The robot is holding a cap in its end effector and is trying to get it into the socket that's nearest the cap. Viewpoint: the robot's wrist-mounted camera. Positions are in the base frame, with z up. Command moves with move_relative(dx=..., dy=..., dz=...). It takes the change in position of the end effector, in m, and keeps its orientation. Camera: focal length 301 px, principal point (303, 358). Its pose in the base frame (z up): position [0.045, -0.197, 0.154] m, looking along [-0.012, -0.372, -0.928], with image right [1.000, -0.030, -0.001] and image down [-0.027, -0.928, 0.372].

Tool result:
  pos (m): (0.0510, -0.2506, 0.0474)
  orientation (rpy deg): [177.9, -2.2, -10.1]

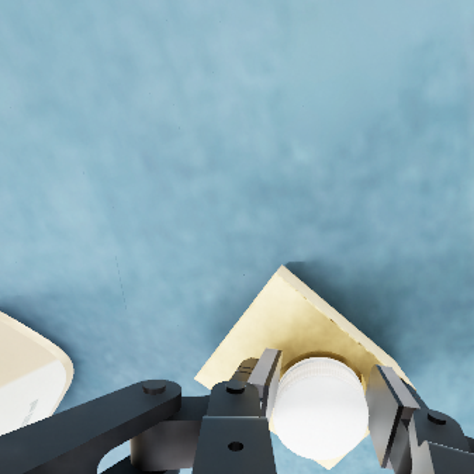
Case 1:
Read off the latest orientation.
[177.9, -2.2, -10.1]
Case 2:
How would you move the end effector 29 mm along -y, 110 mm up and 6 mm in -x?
move_relative(dx=-0.0060, dy=-0.0290, dz=0.1100)
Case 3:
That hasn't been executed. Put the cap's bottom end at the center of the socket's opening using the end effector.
move_relative(dx=0.0001, dy=0.0002, dz=-0.0034)
